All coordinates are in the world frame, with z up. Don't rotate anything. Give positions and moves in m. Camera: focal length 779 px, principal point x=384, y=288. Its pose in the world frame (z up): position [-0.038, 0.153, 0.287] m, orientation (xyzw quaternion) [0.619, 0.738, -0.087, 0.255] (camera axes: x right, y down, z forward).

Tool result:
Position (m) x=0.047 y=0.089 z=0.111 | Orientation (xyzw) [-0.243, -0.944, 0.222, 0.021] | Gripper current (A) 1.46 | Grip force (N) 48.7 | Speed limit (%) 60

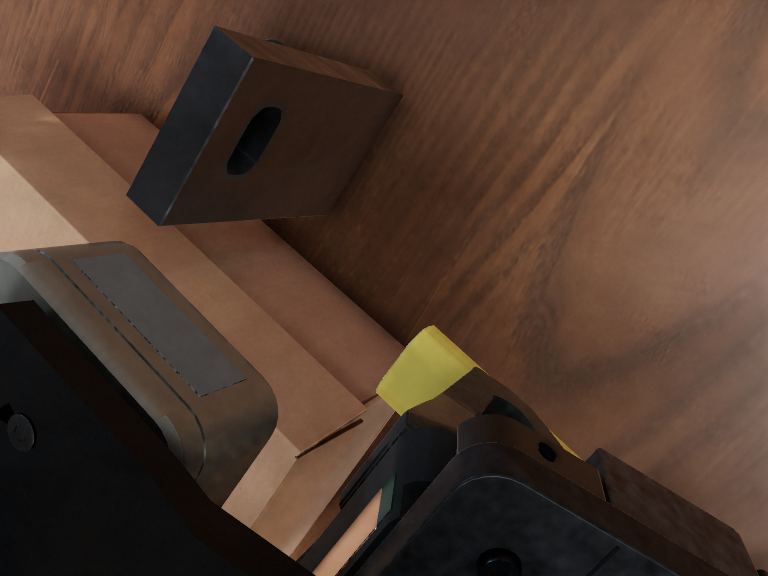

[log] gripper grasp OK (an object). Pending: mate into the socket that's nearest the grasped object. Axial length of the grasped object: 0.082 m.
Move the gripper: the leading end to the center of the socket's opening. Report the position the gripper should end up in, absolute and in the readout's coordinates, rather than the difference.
x=-0.001 y=0.015 z=0.087
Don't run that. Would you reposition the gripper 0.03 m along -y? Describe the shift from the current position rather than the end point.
x=0.000 y=-0.030 z=0.000
